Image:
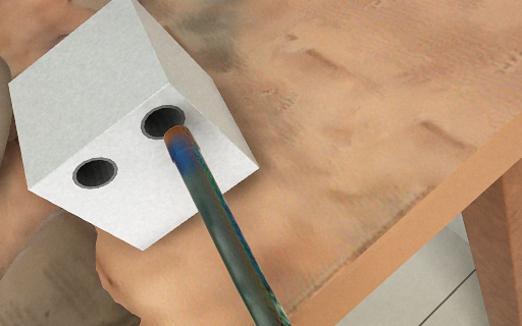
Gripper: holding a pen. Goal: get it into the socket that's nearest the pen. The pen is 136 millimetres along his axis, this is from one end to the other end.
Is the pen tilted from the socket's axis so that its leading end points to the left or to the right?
left

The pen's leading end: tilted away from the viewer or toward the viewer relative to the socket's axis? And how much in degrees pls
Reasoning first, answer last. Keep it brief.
If it were straight, the pen would be seen about 45° from end-on
It's seen about 60° from end-on
Its back end leans 60 - 45 = 15° away from the viewer, so its leading end points toward the viewer
Answer: toward, 15 degrees

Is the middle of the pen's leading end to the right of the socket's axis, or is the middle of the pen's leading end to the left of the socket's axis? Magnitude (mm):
right, 2.1 mm

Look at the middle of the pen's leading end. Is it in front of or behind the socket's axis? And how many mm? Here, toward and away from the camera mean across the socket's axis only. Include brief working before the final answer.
Leading end at [174, 131], socket at [163, 122]
Gap along the axis ≈ 7.6 mm
Pushed straight in, it lands at [167, 114]
Its miss has a component of 6.0 px toward the viewer
Scale that way ≈ 2.4 px/mm
Offset = 6.0 / 2.4 = 2.5 mm
Answer: in front, 2.5 mm

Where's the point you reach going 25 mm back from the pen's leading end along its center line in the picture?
[210, 201]

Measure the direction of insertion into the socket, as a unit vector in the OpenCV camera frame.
[-0.38, -0.69, 0.62]

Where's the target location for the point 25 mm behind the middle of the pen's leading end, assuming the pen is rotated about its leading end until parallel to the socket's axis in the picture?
[201, 192]

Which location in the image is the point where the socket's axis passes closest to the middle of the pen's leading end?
[170, 139]
